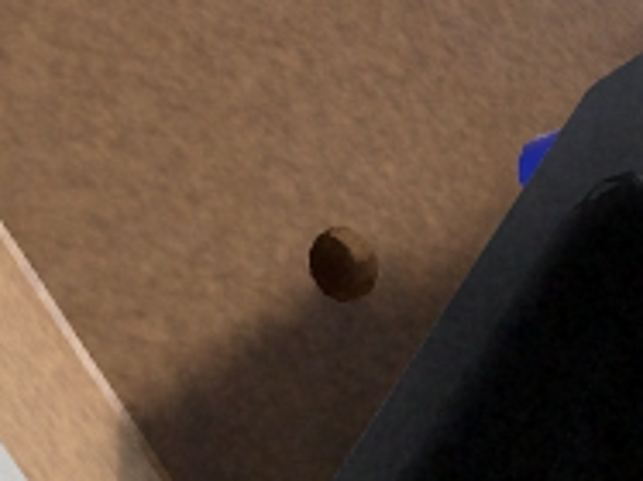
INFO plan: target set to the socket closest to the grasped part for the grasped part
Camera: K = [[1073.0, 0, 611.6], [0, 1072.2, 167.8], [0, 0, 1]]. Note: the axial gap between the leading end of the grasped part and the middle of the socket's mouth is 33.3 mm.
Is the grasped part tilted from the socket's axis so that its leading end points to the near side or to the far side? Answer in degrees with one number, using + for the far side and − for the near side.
6

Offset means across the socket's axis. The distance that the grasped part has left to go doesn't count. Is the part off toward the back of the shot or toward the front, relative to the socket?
Toward the front

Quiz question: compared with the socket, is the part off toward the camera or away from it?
Toward it
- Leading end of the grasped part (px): (548, 173)
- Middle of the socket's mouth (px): (344, 264)
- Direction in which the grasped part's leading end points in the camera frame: [-0.66, 0.19, 0.72]
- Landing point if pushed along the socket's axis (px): (329, 273)
